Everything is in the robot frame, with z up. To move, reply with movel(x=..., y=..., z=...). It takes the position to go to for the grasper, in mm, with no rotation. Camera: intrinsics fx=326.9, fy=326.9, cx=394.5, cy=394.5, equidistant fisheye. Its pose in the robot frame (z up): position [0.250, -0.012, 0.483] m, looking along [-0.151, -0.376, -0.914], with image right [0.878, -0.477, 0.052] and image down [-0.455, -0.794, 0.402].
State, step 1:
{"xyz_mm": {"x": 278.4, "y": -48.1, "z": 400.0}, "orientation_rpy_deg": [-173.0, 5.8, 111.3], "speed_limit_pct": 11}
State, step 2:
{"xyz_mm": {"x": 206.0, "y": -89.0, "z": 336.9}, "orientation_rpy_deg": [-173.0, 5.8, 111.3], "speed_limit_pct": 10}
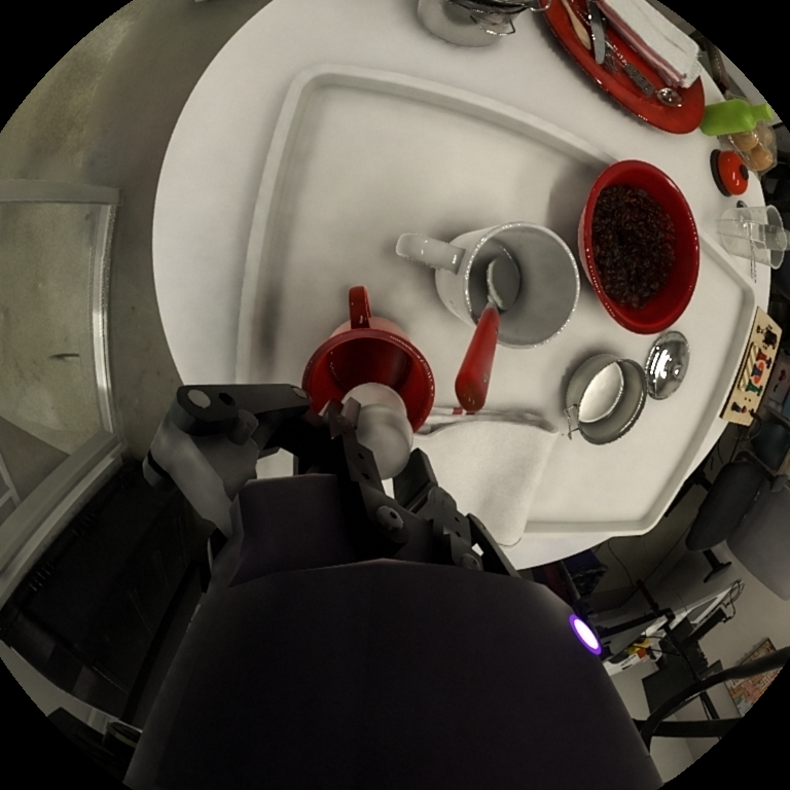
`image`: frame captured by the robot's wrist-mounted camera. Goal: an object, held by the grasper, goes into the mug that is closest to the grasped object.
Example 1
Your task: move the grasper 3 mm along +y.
movel(x=206.0, y=-86.0, z=336.9)
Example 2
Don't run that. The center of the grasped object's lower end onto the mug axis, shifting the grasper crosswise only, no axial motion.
movel(x=208.8, y=-78.3, z=336.9)
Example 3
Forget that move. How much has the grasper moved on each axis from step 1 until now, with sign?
{"x": -72.4, "y": -40.9, "z": -63.1}
